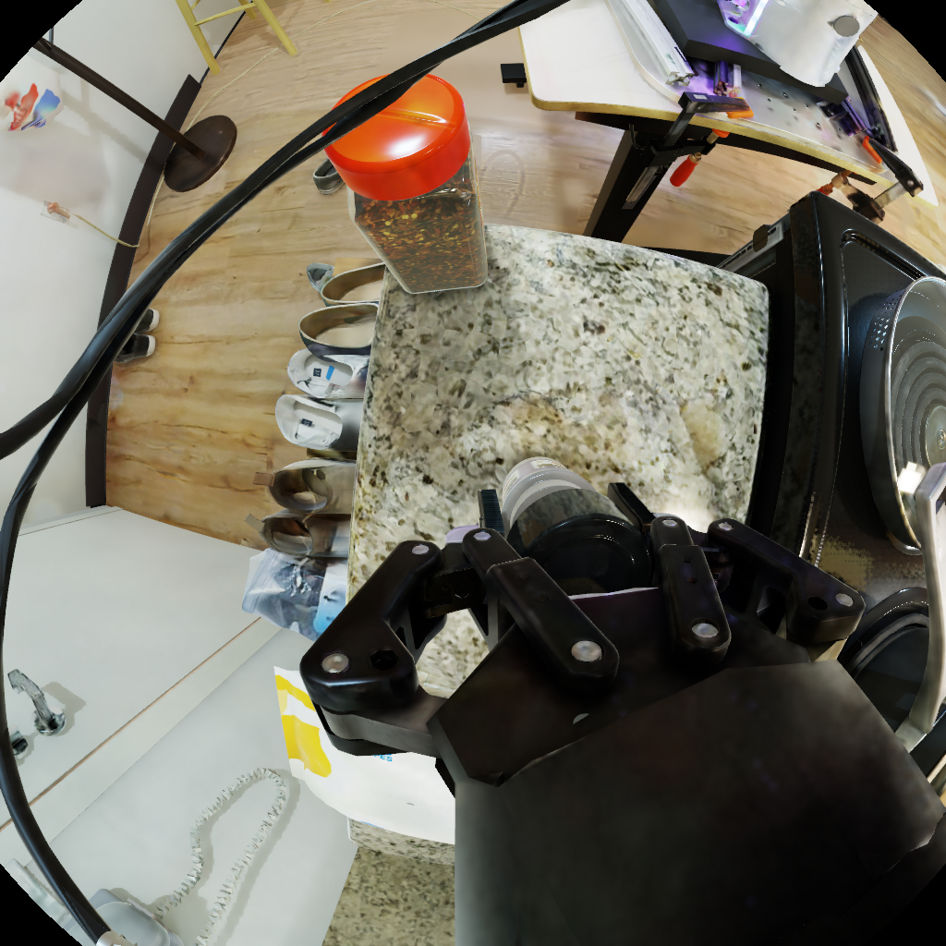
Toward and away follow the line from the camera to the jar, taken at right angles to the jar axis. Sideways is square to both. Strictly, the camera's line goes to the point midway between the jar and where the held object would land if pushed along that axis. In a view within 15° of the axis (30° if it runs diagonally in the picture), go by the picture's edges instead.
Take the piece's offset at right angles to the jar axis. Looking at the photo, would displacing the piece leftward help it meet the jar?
Yes
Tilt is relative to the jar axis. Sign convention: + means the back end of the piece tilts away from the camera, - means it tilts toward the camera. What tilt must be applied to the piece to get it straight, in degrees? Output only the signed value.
-13.8
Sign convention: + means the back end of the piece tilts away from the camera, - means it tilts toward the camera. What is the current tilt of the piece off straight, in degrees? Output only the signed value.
+13.8
